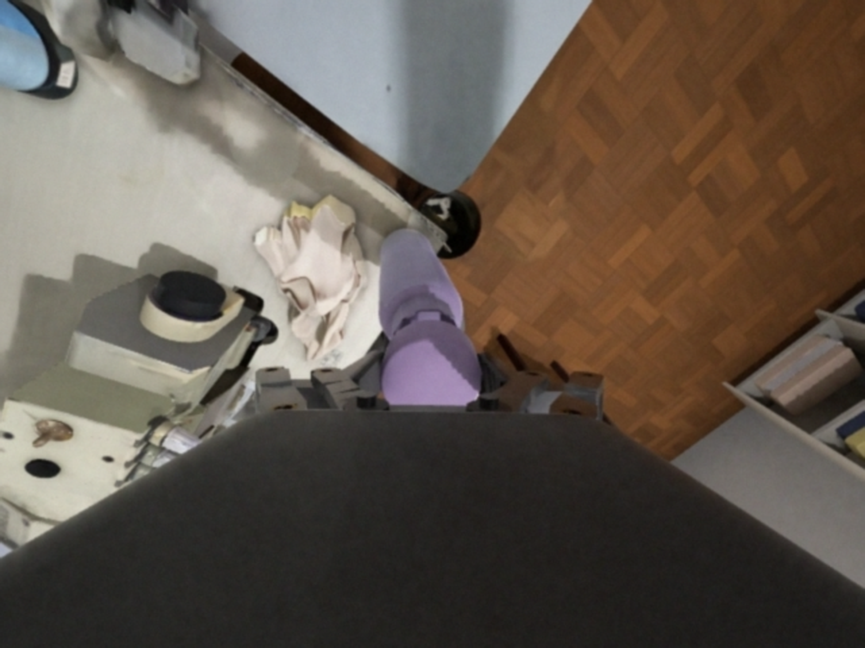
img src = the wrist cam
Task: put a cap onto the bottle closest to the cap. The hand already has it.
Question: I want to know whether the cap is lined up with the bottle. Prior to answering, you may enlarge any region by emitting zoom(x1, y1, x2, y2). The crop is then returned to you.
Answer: zoom(360, 260, 510, 410)
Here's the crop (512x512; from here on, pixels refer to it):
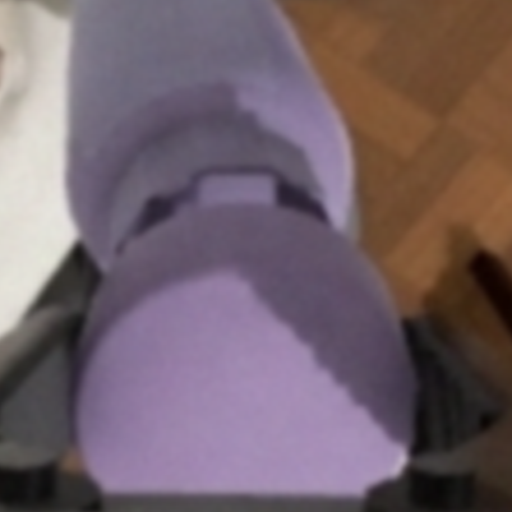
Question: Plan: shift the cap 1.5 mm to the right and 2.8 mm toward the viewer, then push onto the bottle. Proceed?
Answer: Not yet. That move goes the wrong way. Tilt the cap's back end 6° to the right and 8° away from the viewer, pivoting on its leading end. Shift the cap 1.5 mm to the right and 2.8 mm away from the viewer. Then push it straight on.
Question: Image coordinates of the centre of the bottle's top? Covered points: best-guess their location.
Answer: (233, 274)
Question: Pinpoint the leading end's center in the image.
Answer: (242, 343)
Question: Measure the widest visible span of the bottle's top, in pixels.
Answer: 240 px
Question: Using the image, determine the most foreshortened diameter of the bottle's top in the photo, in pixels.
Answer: 202 px
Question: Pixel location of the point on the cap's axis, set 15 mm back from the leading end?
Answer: (242, 387)
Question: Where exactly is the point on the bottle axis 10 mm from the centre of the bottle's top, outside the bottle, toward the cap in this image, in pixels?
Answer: (240, 300)
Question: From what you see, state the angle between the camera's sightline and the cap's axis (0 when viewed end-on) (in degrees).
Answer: 29°
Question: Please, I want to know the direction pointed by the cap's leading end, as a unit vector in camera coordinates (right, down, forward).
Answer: [-0.01, -0.37, 0.93]
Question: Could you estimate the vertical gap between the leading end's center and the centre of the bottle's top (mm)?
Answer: 28.0 mm
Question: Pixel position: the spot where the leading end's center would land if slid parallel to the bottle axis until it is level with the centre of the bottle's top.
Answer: (223, 264)
